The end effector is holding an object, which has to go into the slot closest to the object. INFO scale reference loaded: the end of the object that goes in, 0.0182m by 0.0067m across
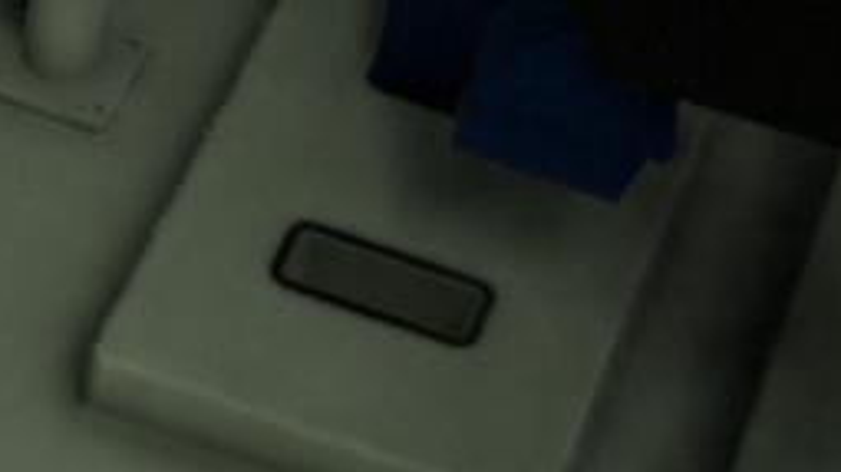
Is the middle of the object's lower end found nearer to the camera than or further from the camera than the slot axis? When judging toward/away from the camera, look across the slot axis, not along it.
Nearer
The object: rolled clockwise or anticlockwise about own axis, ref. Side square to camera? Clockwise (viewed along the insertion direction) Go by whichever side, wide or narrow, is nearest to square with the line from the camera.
Anticlockwise
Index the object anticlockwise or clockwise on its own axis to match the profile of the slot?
Clockwise
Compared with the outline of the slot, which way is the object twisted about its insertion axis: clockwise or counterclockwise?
It's twisted counterclockwise.
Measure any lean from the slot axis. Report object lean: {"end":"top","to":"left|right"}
{"end":"top","to":"right"}
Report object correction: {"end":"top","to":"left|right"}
{"end":"top","to":"left"}
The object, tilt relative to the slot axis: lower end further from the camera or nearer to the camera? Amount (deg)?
8° further
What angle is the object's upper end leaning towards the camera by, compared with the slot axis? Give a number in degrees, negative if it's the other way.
8
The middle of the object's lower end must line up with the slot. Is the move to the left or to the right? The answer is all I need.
Left
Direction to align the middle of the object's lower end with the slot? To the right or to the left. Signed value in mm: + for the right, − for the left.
-11.8
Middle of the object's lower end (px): (537, 151)
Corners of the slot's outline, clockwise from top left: (306, 231), (480, 291), (460, 335), (285, 274)
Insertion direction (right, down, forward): [-0.17, 0.69, 0.70]
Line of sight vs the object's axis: 44°
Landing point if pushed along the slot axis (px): (487, 327)
